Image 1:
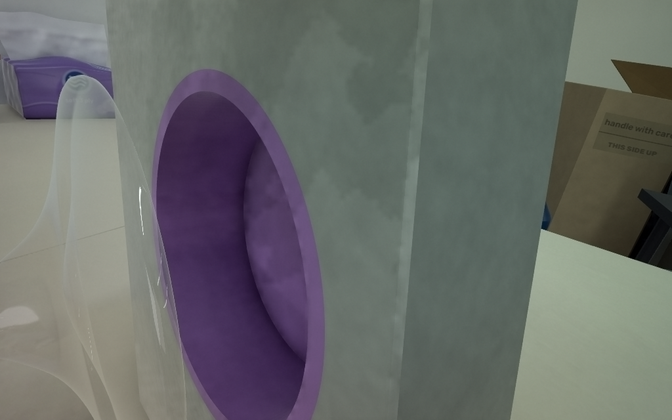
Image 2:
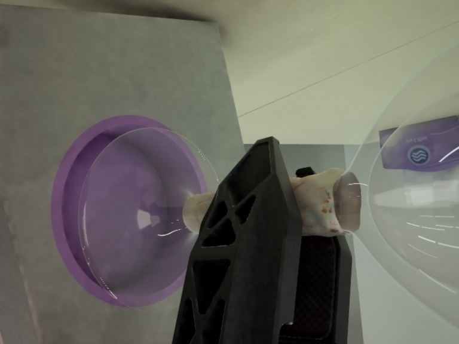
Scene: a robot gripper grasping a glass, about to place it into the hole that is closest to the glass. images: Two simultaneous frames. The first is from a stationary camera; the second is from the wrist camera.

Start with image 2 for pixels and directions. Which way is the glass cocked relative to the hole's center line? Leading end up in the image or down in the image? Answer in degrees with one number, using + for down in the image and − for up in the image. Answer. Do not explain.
0.3
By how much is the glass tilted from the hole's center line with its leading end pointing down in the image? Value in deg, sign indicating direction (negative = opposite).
0.3
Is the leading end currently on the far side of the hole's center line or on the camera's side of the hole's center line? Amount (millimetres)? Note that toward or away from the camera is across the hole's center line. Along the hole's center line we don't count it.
7 mm to the camera's side
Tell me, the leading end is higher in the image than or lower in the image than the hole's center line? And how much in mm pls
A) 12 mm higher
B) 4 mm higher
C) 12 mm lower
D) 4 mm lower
D
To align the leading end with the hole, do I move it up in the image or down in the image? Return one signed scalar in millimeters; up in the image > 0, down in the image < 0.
4
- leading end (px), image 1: (111, 287)
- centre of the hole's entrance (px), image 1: (209, 262)
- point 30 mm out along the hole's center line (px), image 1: (41, 298)
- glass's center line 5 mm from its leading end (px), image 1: (77, 295)
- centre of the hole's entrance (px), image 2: (142, 208)
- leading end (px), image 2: (161, 217)
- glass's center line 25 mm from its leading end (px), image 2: (207, 213)
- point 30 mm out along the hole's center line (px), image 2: (191, 204)
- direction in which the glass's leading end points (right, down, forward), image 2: [-0.74, 0.12, 0.67]
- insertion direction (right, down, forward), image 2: [-0.74, 0.11, 0.66]
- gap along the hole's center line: 21 mm
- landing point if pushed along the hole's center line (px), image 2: (128, 219)
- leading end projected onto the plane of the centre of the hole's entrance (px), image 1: (225, 262)
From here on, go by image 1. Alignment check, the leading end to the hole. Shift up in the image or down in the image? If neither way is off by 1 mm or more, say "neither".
neither
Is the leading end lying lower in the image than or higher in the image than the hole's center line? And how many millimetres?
1 mm lower
